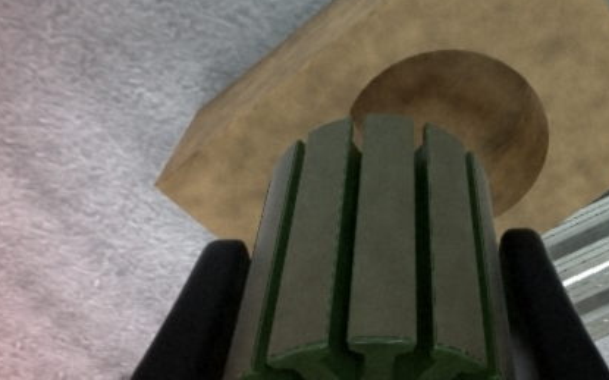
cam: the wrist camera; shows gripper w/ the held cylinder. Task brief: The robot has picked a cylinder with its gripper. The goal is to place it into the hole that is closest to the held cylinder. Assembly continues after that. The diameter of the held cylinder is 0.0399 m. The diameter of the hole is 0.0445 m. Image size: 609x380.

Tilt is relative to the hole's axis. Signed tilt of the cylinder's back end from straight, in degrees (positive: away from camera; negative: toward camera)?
+11°
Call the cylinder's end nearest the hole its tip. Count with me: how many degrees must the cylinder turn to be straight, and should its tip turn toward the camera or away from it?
11 degrees, away from the camera.
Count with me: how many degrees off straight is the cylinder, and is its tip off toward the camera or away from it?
11 degrees, toward the camera.
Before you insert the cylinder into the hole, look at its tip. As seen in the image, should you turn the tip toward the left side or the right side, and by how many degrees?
The left side, 2 degrees
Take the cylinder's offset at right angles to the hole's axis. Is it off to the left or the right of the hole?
left
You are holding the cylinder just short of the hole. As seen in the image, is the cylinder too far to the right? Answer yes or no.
No
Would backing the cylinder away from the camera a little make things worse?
No
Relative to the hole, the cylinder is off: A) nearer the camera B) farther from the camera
A
